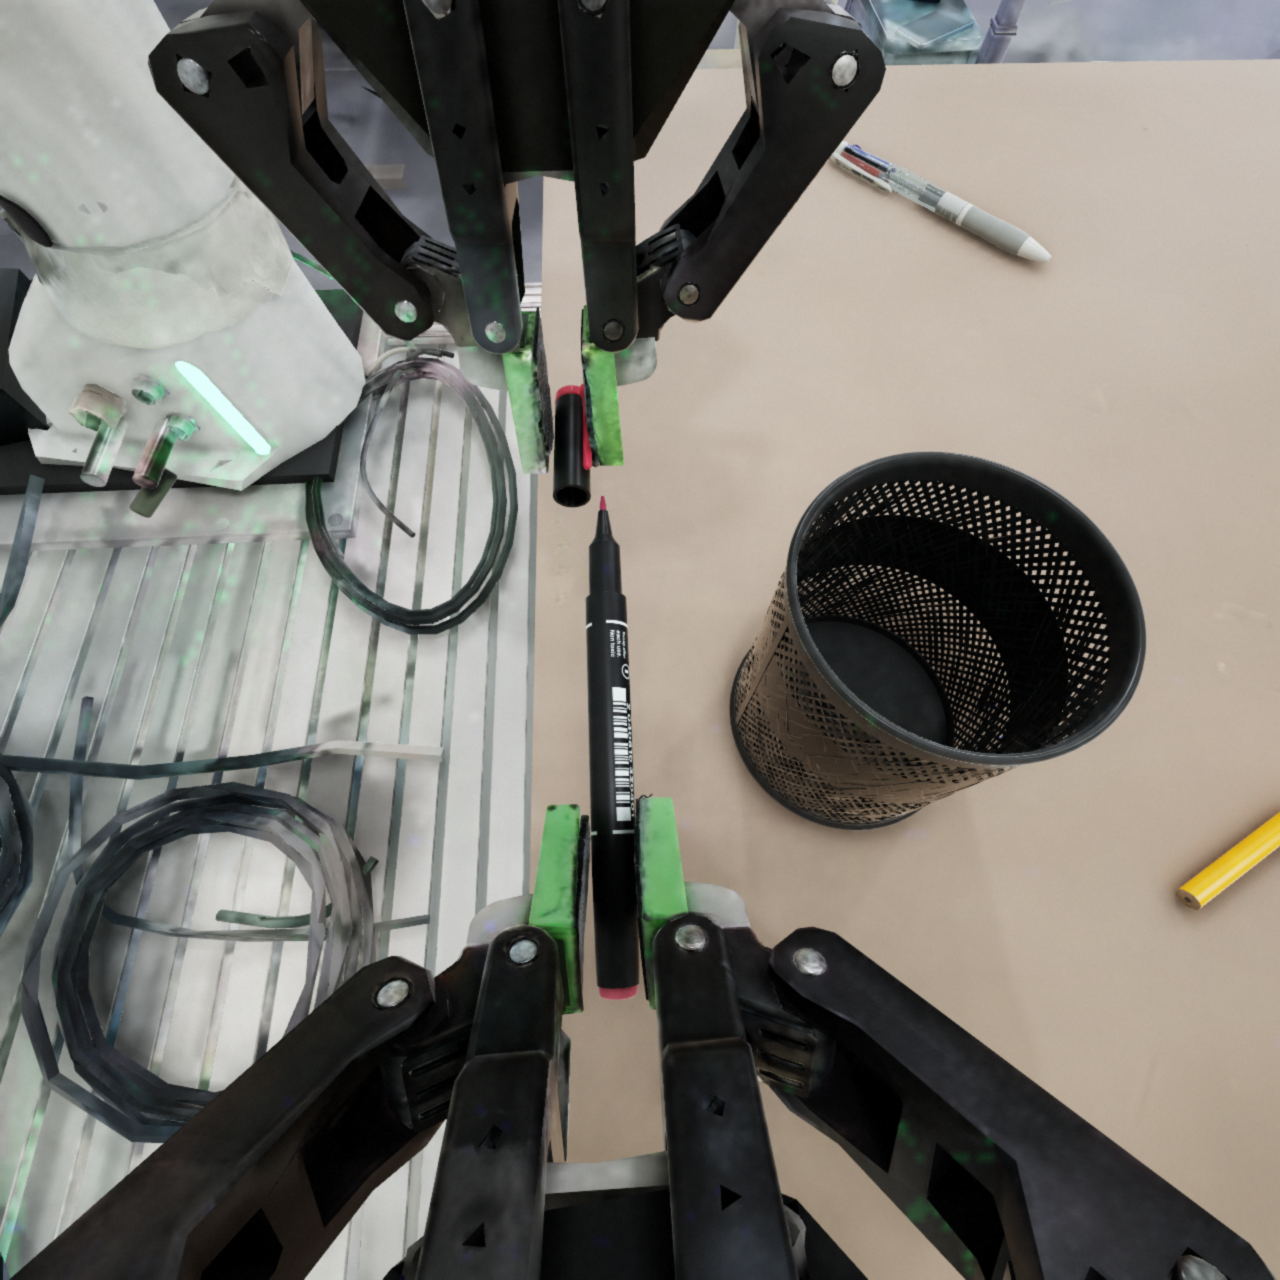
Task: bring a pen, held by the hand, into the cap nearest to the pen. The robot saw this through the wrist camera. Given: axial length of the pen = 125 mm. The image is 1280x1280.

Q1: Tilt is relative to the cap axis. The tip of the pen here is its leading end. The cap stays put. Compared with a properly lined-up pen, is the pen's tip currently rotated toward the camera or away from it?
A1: The tip is rotated 5.7° toward the camera.

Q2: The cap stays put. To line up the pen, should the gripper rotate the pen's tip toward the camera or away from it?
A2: Rotate the tip 5.7° away from the camera.

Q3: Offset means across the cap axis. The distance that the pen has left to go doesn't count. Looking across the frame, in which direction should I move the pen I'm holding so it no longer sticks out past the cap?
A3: To the left.

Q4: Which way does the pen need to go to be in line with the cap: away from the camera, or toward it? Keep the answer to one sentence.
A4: It needs to go away from the camera.
